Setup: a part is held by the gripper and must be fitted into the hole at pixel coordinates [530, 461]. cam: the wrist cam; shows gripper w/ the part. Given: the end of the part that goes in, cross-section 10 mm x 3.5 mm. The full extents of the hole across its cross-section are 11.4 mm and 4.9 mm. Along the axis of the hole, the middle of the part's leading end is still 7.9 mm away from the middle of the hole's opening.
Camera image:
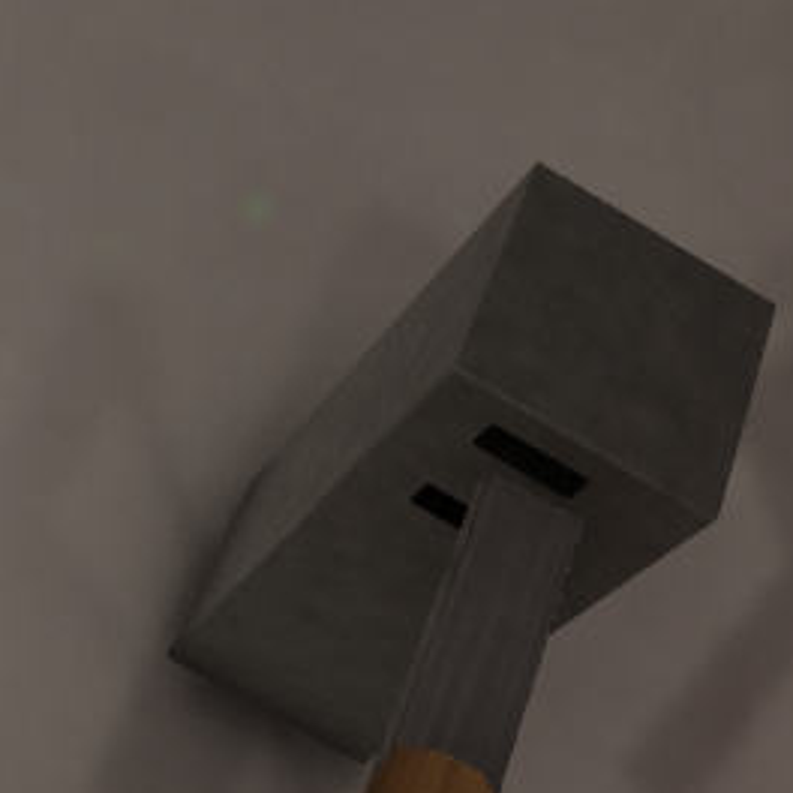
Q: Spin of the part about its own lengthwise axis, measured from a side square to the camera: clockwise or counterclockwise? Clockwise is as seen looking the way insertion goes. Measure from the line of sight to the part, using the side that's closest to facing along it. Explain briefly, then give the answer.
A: Across its leading end, its midline runs from (484, 476) to (577, 526)
Square to the camera, that would run from (479, 483) to (582, 520)
So it's rolled about 16° clockwise
Final answer: Clockwise

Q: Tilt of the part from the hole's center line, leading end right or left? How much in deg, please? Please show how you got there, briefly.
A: Leading end at (531, 501)
20 mm back along its center line: (466, 692)
If it were straight, that would be at (463, 692)
The difference has a component of 3.1 px right
At about 11.8 px/mm, that's 3.1 / 11.8 = 0.3 mm
Its tail end leans asin(0.3 / 20) = 1° that way, so its leading end points left
Final answer: Left, 1°

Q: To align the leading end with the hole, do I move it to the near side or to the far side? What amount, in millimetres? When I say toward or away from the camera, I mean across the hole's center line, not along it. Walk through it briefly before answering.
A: Leading end at (531, 501), hole at (530, 461)
Gap along the axis ≈ 7.9 mm
Pushed straight in, it lands at (554, 434)
Its miss has a component of 34.4 px to the near side
Scale that way ≈ 5.74 px/mm
Offset = 34.4 / 5.74 = 6.0 mm
Final answer: Far side, 6.0 mm
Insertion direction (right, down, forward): [0.32, -0.69, 0.65]
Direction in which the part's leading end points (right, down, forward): [0.31, -0.69, 0.65]
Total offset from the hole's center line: 6.1 mm
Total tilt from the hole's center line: 1°
